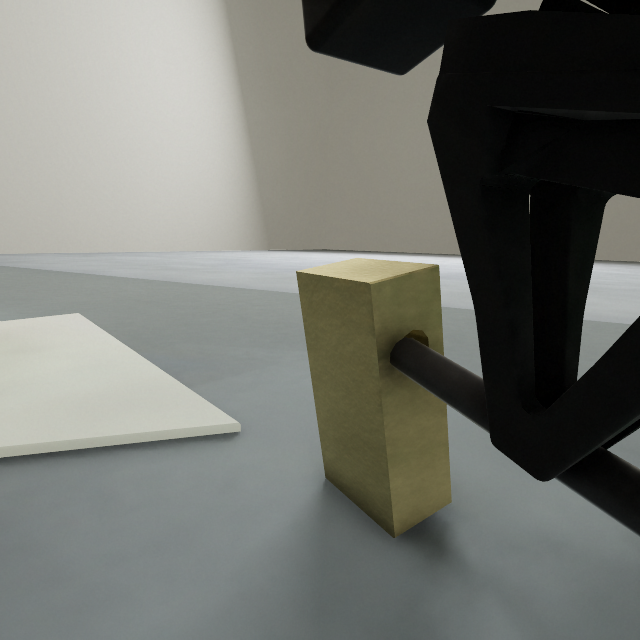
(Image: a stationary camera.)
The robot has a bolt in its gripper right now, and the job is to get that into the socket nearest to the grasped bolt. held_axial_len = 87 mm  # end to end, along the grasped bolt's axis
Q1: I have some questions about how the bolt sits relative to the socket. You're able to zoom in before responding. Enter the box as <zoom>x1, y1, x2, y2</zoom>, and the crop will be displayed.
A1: <zoom>360, 290, 540, 470</zoom>
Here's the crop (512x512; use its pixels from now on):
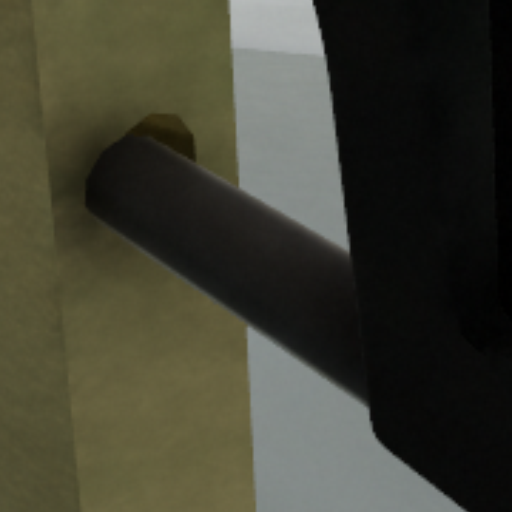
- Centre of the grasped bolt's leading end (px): (122, 179)
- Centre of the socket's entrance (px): (155, 167)
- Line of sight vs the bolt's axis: 50 degrees
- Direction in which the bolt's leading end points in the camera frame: [-0.52, -0.36, 0.78]
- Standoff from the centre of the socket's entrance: 1.4 mm
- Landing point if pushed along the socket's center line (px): (114, 176)

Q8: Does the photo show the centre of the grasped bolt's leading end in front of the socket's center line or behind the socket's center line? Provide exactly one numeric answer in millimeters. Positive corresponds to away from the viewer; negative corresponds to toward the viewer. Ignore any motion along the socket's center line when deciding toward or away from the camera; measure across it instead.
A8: -5.6

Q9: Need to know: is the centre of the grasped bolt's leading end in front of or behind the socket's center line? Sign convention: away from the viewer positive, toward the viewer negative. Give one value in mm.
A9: -5.6

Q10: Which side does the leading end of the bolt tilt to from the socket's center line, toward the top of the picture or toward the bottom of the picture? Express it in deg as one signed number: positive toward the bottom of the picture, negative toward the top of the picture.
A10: -10

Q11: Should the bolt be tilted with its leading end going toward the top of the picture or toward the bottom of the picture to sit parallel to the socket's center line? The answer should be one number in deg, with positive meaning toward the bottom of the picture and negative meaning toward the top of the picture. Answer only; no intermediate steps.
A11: 10

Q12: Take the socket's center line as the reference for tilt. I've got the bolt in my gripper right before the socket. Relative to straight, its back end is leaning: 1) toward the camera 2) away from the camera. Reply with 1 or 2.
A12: 2

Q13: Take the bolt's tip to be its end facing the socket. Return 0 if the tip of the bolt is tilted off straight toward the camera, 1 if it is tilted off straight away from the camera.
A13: 0
